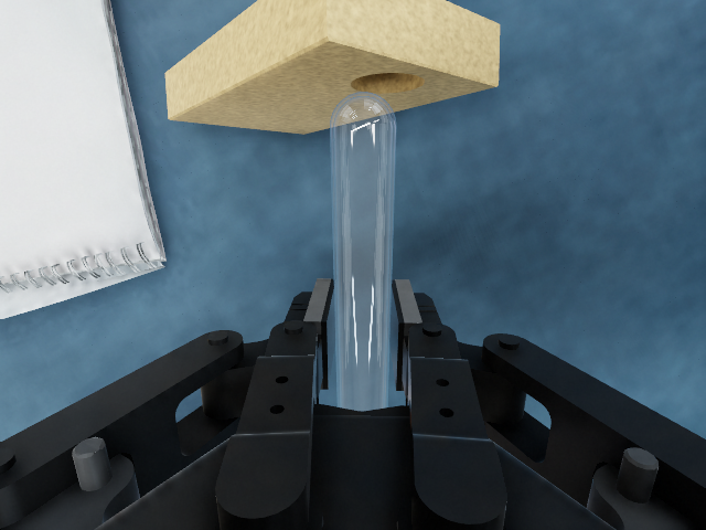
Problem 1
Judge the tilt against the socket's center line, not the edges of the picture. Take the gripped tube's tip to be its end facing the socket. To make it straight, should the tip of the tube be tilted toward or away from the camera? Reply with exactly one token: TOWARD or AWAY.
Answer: AWAY
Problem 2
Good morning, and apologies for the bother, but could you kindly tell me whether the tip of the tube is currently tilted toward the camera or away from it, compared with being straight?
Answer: Toward
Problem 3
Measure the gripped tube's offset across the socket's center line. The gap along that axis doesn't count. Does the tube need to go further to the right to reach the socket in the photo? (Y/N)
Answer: Y
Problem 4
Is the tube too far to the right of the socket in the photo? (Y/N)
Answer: N
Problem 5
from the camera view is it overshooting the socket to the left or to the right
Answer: to the left
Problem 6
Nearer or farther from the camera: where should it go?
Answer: farther
